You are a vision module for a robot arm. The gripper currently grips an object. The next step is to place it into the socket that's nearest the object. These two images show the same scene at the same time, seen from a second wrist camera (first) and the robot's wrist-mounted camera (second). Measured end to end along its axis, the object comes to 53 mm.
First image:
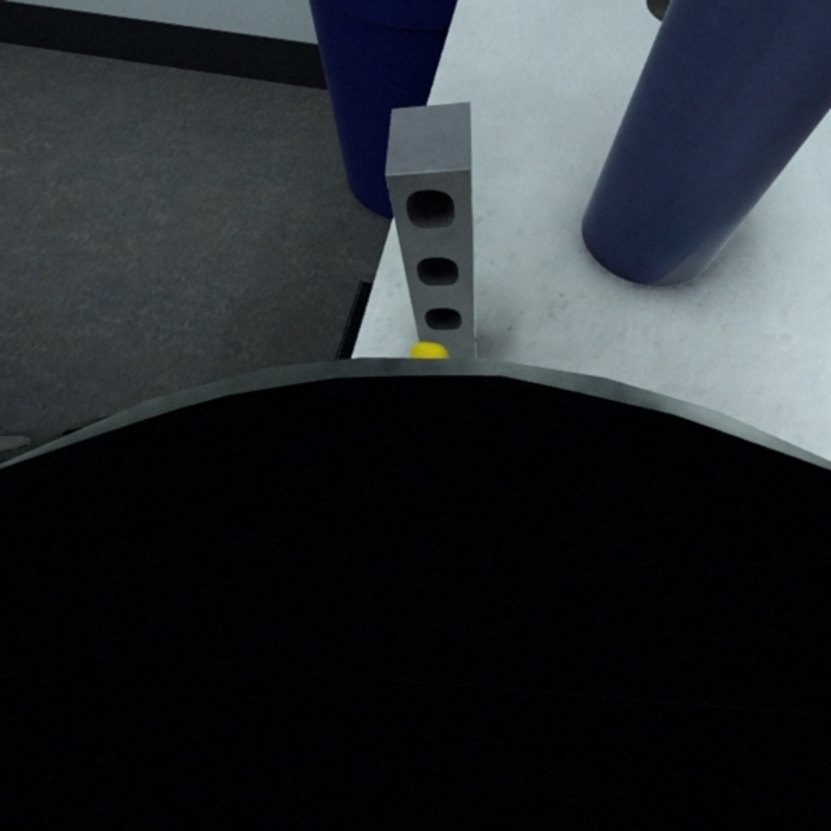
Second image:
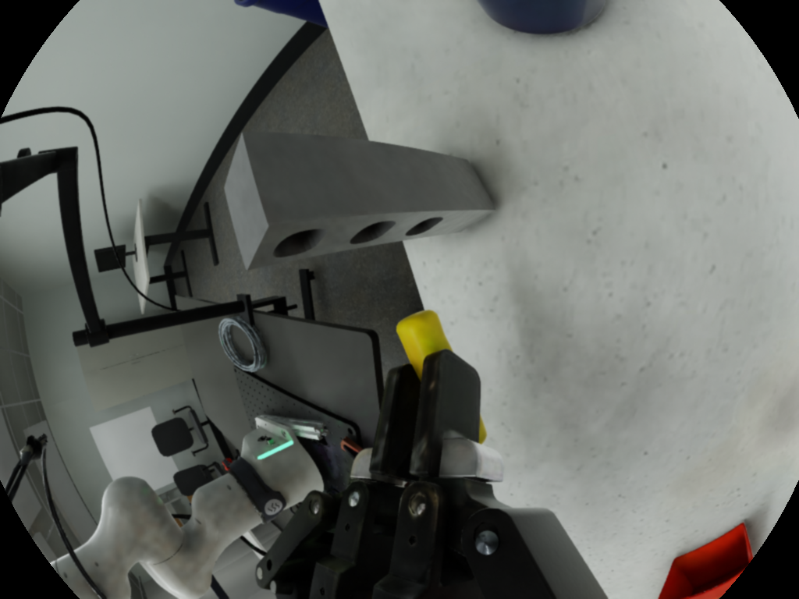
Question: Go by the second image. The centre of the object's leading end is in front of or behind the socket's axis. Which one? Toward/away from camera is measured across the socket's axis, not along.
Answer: behind

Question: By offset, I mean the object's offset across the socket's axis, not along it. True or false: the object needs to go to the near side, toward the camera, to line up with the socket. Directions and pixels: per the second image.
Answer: True

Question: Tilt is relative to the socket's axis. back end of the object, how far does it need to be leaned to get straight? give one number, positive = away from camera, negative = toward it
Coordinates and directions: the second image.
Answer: -5°

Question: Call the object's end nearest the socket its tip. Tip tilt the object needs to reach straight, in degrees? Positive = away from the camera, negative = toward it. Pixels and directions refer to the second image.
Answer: +5°
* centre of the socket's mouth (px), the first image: (437, 272)
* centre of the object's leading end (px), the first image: (430, 348)
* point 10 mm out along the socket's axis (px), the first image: (436, 295)
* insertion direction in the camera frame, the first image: [0.04, -0.90, 0.44]
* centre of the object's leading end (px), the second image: (413, 314)
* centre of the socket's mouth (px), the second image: (373, 232)
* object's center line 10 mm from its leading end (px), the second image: (425, 342)
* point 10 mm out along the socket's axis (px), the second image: (385, 259)
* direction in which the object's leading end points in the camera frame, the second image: [-0.41, -0.91, 0.00]
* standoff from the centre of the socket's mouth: 29.7 mm
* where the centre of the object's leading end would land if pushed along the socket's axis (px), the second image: (376, 234)
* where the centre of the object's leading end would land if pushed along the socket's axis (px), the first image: (433, 278)

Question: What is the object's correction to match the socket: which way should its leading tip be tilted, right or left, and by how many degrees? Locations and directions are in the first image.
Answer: Left, 3 degrees

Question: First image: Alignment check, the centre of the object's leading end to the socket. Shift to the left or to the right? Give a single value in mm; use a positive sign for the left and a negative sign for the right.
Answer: -1.5

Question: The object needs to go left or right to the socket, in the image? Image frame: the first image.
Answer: Right
